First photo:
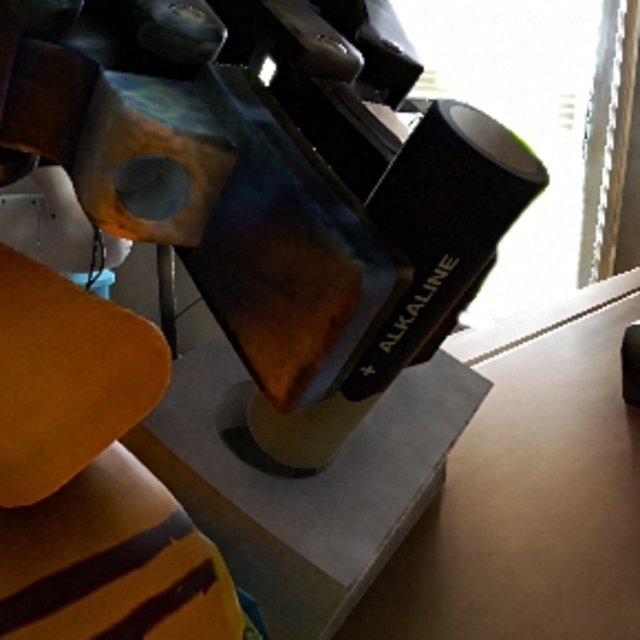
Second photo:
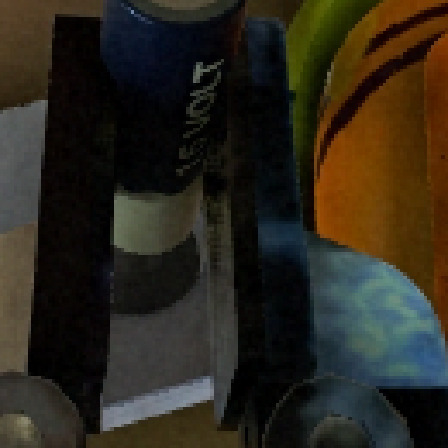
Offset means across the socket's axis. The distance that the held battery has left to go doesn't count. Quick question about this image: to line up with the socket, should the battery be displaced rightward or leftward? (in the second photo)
It should be displaced leftward.
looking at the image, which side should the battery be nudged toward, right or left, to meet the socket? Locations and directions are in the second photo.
left
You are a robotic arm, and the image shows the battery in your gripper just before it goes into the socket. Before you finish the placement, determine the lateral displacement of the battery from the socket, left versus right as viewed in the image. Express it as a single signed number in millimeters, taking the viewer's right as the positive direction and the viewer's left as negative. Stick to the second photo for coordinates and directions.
+0.8 mm
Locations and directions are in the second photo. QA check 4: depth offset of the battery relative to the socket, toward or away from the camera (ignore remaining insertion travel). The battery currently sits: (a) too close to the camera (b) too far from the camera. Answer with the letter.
b
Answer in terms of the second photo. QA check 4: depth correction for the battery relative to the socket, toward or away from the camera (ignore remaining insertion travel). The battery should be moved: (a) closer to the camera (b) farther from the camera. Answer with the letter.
a
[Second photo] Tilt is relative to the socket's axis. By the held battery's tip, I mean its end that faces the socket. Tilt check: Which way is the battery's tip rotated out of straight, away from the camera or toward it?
The tip is rotated 9° toward the camera.
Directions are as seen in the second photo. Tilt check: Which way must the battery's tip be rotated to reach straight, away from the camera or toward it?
The tip must be rotated 9° away from the camera.
